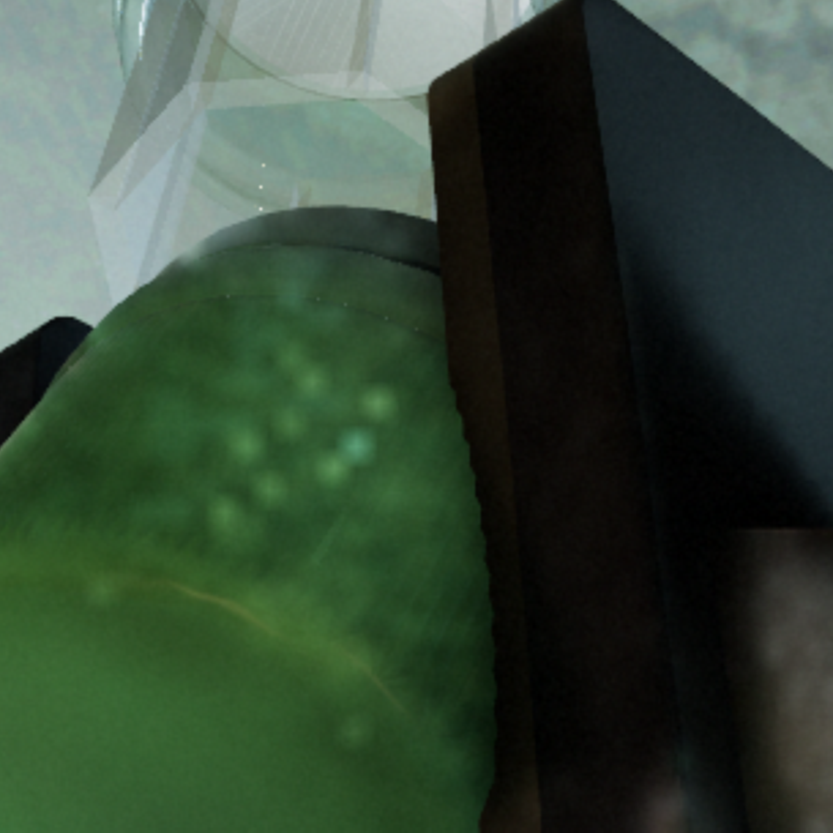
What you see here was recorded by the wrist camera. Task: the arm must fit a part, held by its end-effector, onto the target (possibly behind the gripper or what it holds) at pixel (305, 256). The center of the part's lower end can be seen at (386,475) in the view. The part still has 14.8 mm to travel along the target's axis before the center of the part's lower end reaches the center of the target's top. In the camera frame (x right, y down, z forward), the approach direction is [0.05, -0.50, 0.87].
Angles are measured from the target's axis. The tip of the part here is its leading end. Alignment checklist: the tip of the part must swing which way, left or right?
left

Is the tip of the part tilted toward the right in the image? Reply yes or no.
yes

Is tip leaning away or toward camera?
away

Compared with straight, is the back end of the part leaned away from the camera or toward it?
Toward the camera

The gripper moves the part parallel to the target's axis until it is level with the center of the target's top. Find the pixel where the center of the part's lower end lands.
(410,264)

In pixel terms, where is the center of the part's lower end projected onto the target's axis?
(267,465)
